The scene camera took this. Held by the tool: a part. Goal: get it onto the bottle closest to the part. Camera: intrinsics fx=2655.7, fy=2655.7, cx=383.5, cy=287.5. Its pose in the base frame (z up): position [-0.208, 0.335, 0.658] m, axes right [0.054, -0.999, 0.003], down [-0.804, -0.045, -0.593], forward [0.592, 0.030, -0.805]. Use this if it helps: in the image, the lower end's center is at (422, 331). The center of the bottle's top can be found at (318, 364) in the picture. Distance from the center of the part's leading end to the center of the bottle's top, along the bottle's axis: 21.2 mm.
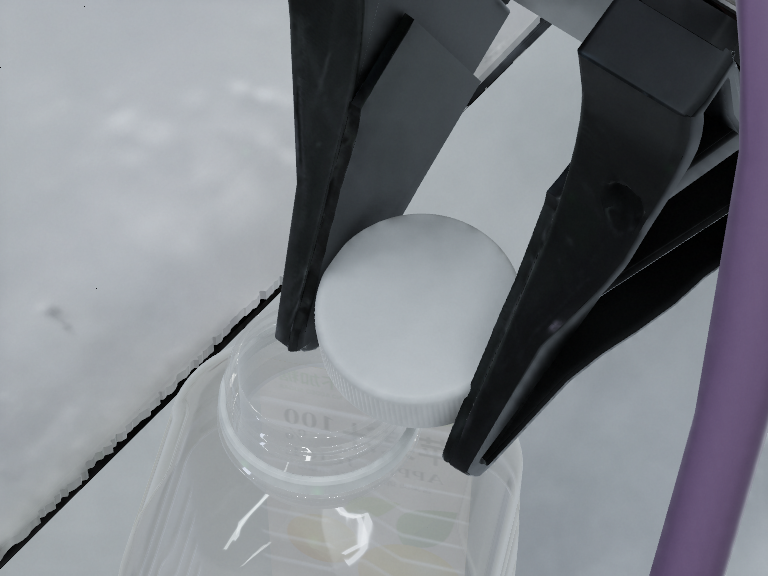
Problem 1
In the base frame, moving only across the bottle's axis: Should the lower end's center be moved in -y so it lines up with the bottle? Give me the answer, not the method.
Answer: No
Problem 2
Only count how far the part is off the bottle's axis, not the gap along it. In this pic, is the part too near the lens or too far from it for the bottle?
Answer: Too near
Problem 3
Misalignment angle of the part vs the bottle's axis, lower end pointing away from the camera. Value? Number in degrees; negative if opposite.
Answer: 12
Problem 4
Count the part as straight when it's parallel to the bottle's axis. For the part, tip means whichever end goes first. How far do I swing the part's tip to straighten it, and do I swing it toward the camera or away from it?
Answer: 12°, toward the camera
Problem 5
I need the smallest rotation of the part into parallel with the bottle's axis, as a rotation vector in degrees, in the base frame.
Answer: [4, 12, 0]
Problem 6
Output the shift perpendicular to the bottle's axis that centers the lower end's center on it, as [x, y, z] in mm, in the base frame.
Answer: [6.1, 20.5, 0.0]
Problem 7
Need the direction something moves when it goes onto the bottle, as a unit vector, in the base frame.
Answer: [0.00, 0.00, -1.00]
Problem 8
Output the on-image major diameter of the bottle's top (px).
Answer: 177 px
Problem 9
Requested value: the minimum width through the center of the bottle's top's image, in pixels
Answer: 145 px
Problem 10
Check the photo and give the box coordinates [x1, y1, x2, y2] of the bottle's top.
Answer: [230, 293, 406, 438]
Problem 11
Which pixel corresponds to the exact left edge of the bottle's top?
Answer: (229, 364)
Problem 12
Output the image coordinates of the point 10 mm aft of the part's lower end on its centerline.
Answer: (419, 310)
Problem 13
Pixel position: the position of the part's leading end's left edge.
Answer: (319, 335)
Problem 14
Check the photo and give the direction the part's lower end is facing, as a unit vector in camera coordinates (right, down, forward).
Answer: [0.08, 0.41, 0.91]
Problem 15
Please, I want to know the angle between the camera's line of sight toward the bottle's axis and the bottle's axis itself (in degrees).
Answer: 35 deg
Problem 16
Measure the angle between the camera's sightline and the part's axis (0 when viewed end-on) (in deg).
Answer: 24 deg
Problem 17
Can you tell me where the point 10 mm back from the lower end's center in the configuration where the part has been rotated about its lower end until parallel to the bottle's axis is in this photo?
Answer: (423, 300)
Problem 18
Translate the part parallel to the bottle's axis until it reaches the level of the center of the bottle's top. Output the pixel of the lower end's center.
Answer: (420, 394)
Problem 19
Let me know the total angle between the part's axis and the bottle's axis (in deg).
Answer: 13 deg
